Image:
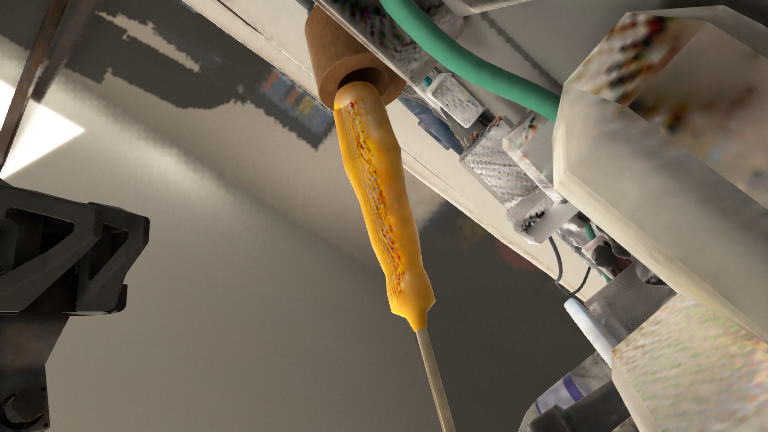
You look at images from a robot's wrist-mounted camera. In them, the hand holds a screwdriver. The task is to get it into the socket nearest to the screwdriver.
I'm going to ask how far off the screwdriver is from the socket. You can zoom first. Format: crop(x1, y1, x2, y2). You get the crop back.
crop(240, 30, 470, 260)
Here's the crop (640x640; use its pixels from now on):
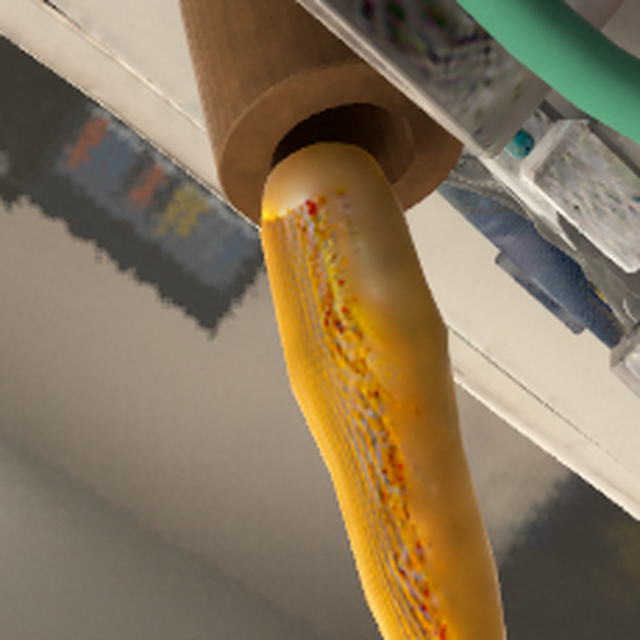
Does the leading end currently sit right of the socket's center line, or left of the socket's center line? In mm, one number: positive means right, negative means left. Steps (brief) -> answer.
Leading end at (319, 172), socket at (345, 157)
Gap along the axis ≈ 1.6 mm
Pushed straight in, it lands at (316, 163)
Its miss has a component of 28.8 px left
Scale that way ≈ 6.67 px/mm
Offset = 28.8 / 6.67 = 4.3 mm
Answer: -4.3
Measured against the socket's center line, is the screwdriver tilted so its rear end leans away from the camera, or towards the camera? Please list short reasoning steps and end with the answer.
If it were straight, the screwdriver would be seen about 52° from end-on
It's seen about 48° from end-on
Its rear end leans 52 - 48 = 4° towards the camera, so its leading end points away from the camera
Answer: Towards
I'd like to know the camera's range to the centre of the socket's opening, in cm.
18.6 cm
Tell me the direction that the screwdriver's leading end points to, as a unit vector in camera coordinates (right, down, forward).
[-0.23, -0.87, 0.43]
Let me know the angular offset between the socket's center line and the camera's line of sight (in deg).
52 degrees
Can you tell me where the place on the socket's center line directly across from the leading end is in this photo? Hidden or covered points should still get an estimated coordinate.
(347, 166)
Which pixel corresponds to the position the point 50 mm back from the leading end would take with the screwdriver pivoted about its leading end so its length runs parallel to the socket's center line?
(399, 468)
